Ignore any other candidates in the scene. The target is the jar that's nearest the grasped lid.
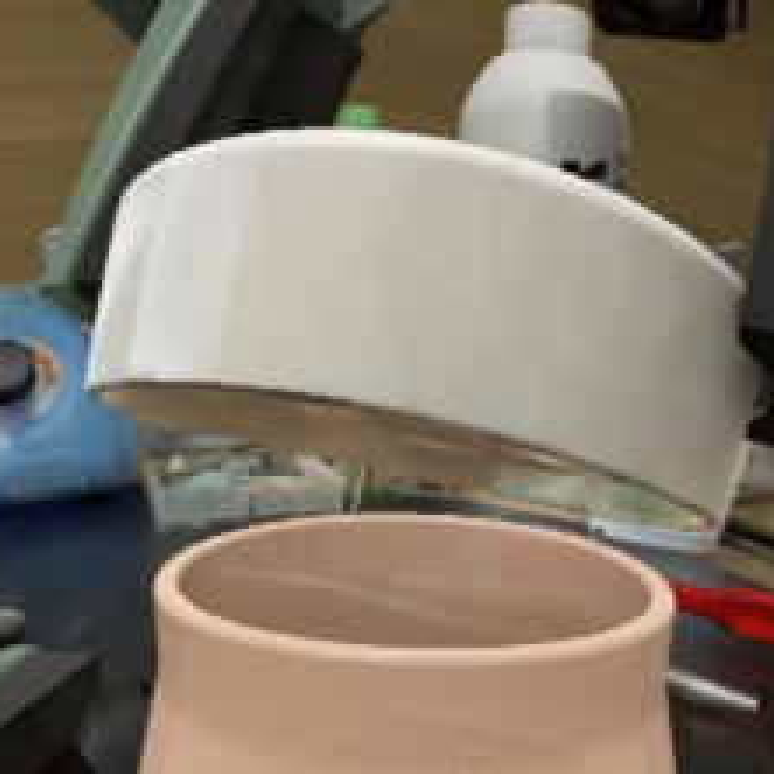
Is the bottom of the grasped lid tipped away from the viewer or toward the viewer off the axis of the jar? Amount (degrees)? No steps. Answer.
12° toward
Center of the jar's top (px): (415, 563)
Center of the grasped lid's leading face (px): (401, 457)
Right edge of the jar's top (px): (668, 577)
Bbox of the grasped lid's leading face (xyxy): [83, 385, 719, 533]
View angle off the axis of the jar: 75°
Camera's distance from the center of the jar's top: 8.0 cm
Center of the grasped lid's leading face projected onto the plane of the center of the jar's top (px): (398, 570)
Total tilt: 16°
